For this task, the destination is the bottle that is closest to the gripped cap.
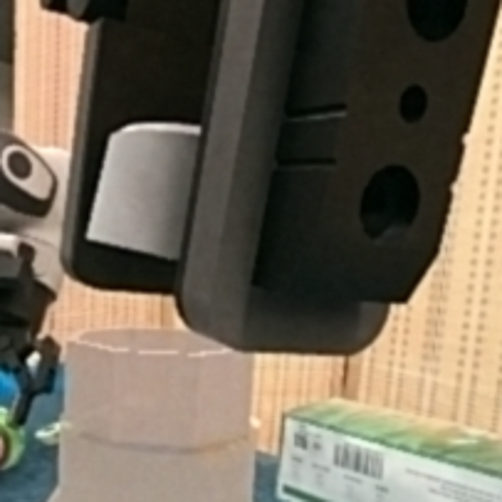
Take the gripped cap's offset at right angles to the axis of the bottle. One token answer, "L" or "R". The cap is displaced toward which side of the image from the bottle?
R
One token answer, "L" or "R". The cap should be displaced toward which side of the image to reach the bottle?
L
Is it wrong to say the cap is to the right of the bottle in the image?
No
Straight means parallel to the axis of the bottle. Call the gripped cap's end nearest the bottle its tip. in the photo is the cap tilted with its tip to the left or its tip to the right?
left
